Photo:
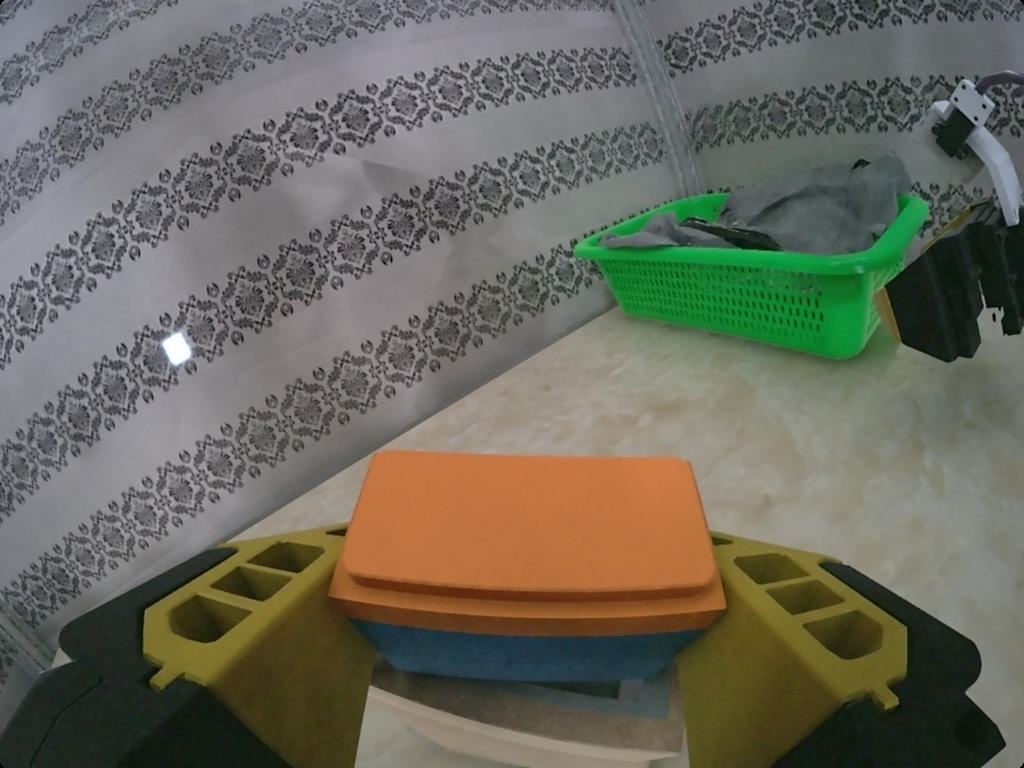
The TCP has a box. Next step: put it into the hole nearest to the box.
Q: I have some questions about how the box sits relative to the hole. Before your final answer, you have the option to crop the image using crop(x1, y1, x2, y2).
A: crop(180, 208, 740, 768)
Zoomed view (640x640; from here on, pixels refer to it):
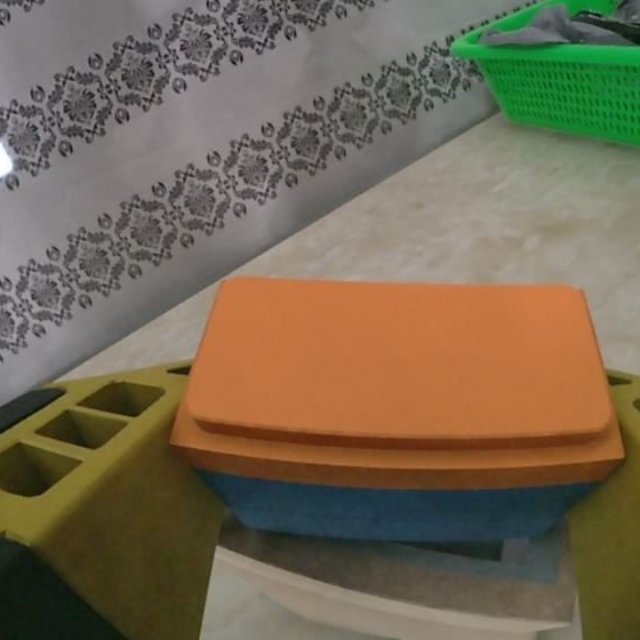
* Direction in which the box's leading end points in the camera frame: [0.01, 0.77, 0.63]
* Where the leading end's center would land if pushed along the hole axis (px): (394, 480)
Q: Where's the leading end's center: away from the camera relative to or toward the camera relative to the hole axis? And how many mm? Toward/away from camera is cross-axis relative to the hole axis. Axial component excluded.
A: 3 mm toward
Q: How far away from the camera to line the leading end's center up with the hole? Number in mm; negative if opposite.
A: 3
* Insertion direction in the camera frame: [0.00, 0.77, 0.64]
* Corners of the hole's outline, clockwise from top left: (287, 374), (542, 428), (525, 565), (234, 495)
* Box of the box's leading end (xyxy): [245, 406, 539, 536]
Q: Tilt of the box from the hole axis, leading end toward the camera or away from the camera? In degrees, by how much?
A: 0°
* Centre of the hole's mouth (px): (395, 468)
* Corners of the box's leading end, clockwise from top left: (268, 406), (526, 413), (539, 536), (245, 526)
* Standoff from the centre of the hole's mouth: 4 mm
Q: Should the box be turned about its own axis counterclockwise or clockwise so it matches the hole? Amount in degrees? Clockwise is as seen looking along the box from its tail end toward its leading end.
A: 12° clockwise
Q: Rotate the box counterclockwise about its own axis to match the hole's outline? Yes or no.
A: No
